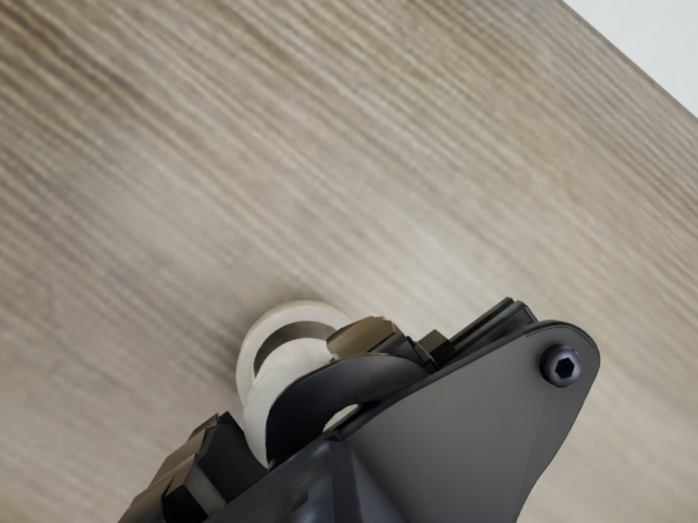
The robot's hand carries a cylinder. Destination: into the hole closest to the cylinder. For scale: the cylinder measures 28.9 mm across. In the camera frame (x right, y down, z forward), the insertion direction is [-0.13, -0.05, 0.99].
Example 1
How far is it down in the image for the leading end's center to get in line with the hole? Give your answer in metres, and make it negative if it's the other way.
-0.002
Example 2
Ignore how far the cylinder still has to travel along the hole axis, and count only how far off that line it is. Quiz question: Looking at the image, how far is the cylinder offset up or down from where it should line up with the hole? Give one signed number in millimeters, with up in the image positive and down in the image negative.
-2 mm
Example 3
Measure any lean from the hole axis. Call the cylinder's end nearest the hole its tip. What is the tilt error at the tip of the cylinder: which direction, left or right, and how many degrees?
Right, 4°
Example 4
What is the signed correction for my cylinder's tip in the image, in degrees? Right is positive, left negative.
-4°
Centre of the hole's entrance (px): (306, 374)
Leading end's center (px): (307, 389)
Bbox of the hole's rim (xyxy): [251, 321, 359, 427]
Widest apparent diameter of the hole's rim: 109 px
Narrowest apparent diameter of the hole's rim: 105 px
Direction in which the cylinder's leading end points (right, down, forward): [-0.05, -0.04, 1.00]
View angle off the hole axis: 14°
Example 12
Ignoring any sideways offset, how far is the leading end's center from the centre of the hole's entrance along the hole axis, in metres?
Can't tell exactly from nearly end-on: roughly 0.000 to 0.019 m. A look from the side would settle it.
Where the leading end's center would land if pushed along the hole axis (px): (305, 380)
